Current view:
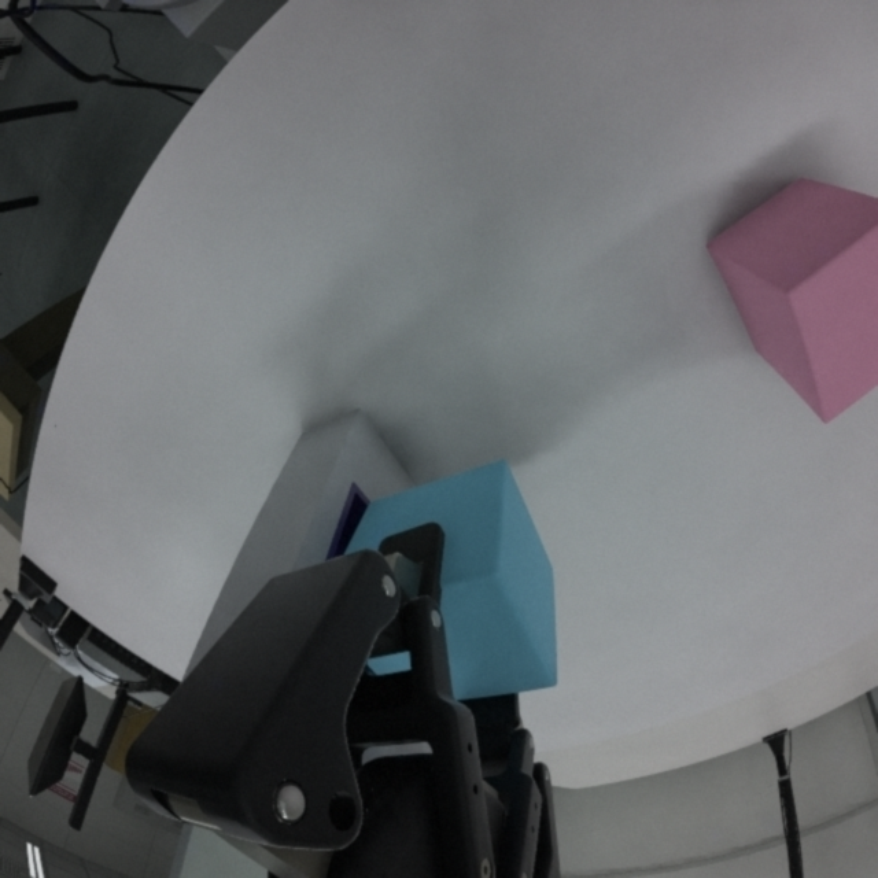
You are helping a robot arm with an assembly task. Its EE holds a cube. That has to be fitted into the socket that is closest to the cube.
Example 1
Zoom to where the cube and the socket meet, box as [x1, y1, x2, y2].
[220, 390, 630, 800]
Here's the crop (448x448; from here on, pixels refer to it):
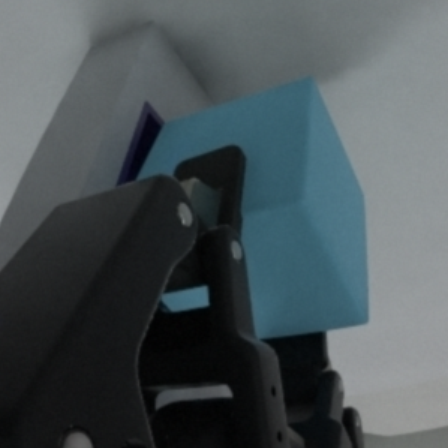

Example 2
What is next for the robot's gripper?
Twist the cube 11° anticlockwise, as seen from its rear end. Shift the cube 4.2 mm toward the top of the picture and 5.2 mm away from the viewer. Then slide it straight in.
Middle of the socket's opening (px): (176, 221)
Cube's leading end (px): (181, 232)
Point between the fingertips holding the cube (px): (258, 218)
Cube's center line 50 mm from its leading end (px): (313, 204)
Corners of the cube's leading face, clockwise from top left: (164, 121), (232, 226), (202, 345), (104, 238)
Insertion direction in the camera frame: [-0.88, 0.32, 0.35]
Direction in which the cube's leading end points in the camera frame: [-0.89, 0.32, 0.33]
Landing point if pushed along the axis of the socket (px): (171, 234)
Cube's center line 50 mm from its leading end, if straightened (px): (312, 205)
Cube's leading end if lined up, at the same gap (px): (186, 219)
